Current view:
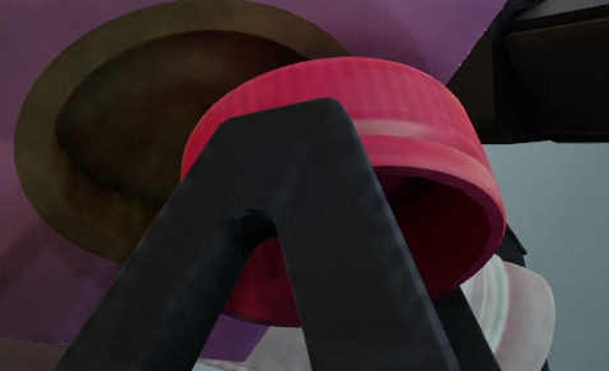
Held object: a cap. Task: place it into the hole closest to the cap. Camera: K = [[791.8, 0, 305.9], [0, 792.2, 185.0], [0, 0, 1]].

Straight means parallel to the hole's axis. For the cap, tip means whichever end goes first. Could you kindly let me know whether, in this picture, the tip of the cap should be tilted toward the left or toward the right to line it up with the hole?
The tip should be tilted toward the left.
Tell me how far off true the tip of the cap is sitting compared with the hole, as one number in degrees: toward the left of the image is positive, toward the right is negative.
-7°
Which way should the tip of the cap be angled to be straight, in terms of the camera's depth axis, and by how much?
Away from the camera, 10°
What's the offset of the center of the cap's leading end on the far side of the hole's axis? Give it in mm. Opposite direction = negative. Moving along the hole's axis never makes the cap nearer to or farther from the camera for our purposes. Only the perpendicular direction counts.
-0.5
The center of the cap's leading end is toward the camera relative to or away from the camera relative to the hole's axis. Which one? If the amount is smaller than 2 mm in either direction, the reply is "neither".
neither
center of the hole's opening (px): (203, 154)
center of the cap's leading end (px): (325, 149)
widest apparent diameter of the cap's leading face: 283 px
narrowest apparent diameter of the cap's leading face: 168 px
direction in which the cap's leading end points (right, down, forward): [-0.12, -0.82, 0.55]
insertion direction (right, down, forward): [-0.22, -0.69, 0.69]
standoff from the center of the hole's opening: 6.1 mm
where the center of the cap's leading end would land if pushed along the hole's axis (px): (315, 121)
